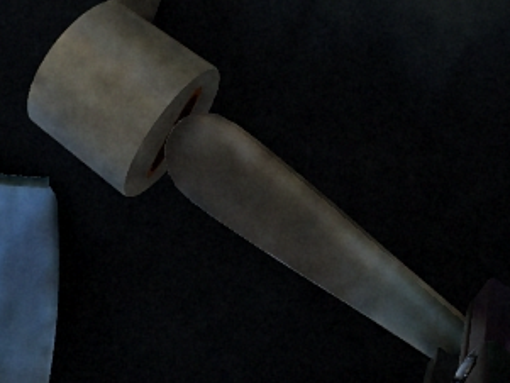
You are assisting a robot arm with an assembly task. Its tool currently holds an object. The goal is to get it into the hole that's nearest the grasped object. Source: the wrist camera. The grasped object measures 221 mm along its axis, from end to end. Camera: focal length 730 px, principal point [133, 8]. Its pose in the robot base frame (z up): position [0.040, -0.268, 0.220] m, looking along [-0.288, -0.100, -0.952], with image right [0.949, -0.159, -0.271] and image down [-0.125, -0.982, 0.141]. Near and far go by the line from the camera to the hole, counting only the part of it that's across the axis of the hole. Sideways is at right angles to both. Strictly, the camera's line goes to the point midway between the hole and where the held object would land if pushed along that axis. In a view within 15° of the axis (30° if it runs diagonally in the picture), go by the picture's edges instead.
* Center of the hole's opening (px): [173, 133]
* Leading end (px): [170, 131]
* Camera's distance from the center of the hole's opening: 17.6 cm
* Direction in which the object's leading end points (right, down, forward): [-0.76, -0.52, 0.40]
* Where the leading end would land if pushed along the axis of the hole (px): [169, 130]
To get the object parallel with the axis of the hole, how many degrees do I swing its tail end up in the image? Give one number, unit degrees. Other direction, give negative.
0
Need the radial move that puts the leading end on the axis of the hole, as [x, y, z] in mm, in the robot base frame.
[-0.3, -2.2, -4.7]
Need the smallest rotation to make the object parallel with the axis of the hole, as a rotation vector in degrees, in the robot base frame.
[0, 1, 0]
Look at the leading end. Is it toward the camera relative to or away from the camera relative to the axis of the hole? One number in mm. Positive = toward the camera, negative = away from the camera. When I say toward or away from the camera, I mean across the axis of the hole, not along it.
5.2
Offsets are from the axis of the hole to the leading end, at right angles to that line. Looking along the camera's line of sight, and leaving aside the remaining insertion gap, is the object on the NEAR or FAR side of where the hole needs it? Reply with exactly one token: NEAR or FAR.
NEAR
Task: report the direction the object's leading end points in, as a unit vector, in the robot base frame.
[-0.77, 0.59, -0.25]
